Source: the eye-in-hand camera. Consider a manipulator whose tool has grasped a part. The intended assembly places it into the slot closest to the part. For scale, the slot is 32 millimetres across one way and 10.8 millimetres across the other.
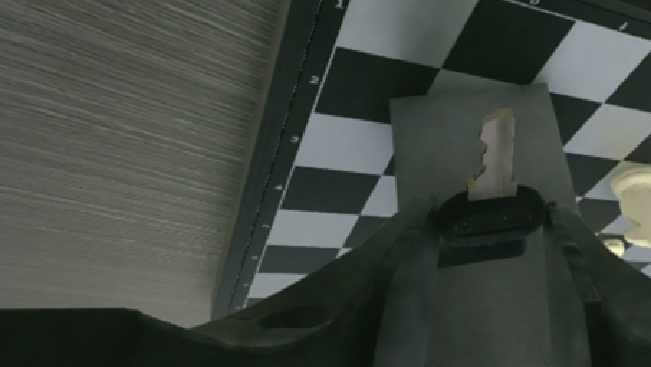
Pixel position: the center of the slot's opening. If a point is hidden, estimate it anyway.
(476, 246)
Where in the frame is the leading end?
(491, 236)
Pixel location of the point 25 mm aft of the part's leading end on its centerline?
(492, 200)
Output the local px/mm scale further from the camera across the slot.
2.9
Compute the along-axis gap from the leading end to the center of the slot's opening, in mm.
26.9
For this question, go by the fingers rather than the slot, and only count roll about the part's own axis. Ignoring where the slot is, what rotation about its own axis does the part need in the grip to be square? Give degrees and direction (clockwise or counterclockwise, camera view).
9° clockwise
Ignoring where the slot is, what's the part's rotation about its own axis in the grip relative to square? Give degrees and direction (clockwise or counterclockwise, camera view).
9° counterclockwise
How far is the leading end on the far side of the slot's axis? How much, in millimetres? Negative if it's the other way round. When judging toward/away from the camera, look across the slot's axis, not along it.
-9.5
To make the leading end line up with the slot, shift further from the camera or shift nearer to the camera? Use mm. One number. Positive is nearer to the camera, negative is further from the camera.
-9.5
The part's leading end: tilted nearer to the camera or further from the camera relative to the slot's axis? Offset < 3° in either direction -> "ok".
Further
